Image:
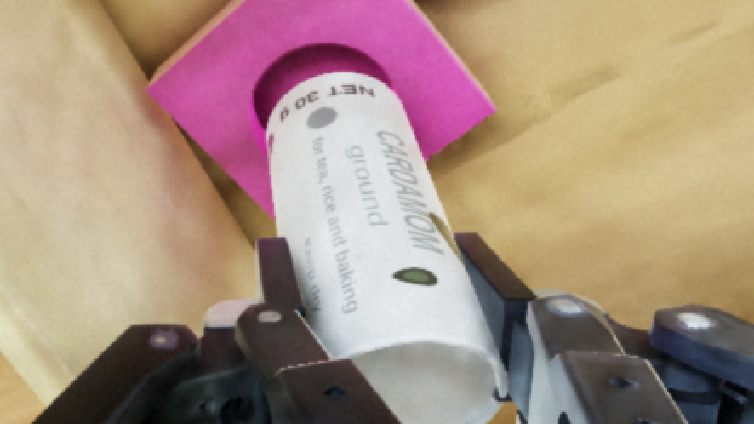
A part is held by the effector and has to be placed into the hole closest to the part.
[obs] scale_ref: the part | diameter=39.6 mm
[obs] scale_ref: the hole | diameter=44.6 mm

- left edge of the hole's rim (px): [249, 120]

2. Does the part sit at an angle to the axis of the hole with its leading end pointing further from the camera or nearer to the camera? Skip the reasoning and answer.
nearer

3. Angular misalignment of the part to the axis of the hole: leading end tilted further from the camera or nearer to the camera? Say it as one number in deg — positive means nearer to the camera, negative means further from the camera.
+13
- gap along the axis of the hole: 13.0 mm

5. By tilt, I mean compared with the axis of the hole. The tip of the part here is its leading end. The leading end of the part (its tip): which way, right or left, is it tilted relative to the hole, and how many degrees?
Left, 6°

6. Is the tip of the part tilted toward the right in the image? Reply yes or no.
no
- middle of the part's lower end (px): [334, 129]
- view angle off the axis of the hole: 22°
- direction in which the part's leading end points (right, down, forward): [-0.03, -0.64, 0.76]
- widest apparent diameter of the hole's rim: 149 px
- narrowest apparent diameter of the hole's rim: 137 px

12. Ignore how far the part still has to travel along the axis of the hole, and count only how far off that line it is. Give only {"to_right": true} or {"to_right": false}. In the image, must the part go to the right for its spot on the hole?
{"to_right": false}
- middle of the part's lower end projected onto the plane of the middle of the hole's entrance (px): [333, 112]
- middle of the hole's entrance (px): [322, 114]
